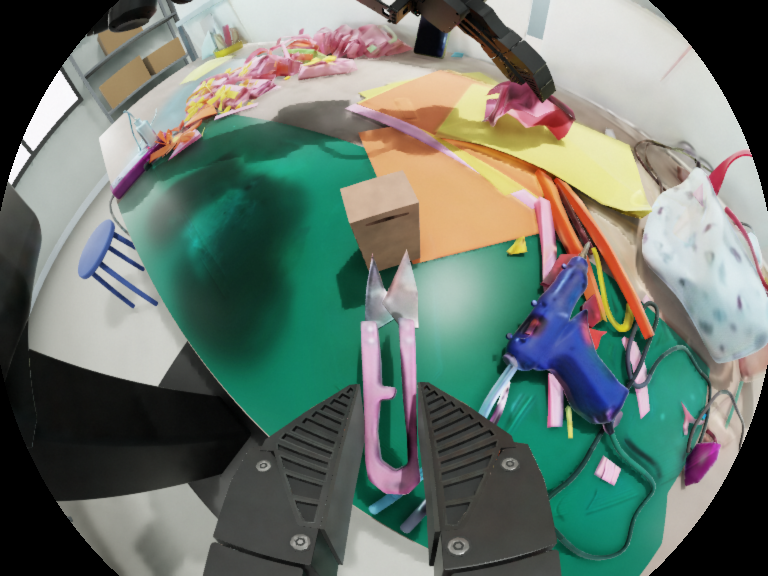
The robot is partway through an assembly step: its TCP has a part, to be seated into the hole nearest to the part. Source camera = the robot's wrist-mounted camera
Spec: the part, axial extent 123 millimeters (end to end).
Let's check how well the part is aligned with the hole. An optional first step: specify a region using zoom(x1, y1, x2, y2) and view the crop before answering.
zoom(340, 170, 590, 420)
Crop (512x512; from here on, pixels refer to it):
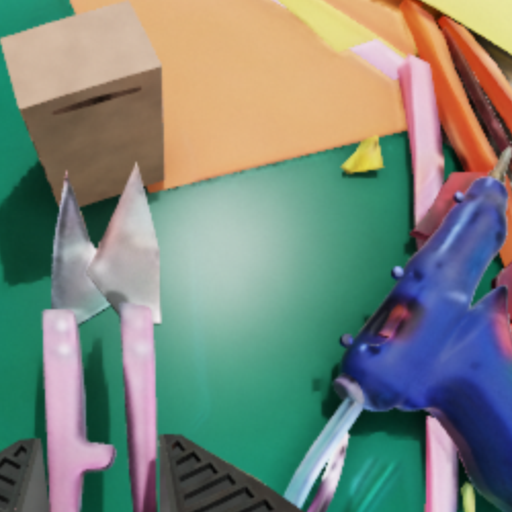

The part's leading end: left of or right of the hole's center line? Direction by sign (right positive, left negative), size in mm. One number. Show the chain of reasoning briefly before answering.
Leading end at (101, 167), hole at (97, 100)
Gap along the axis ≈ 24.4 mm
Pushed straight in, it lands at (77, 101)
Its miss has a component of 18.6 px left
Scale that way ≈ 3.34 px/mm
Offset = 18.6 / 3.34 = 5.6 mm
Answer: -5.6

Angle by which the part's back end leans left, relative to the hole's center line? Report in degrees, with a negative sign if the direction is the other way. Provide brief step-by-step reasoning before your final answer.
Leading end at (101, 167)
50 mm back along its center line: (108, 341)
If it were straight, that would be at (160, 337)
The difference has a component of 48.2 px left
At about 4.24 px/mm, that's 48.2 / 4.24 = 11.4 mm
Its back end leans asin(11.4 / 50) = 13° that way, so its leading end points right
Answer: 13

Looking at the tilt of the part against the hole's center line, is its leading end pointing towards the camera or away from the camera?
Away

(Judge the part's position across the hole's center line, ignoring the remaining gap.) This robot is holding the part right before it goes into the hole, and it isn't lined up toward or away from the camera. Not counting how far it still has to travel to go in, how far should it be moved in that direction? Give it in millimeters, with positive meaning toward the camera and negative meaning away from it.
-2.6 mm

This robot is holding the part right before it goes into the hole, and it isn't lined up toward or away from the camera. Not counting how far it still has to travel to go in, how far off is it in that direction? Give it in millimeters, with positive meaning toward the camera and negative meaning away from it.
+2.6 mm

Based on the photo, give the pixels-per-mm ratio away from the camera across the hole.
2.0
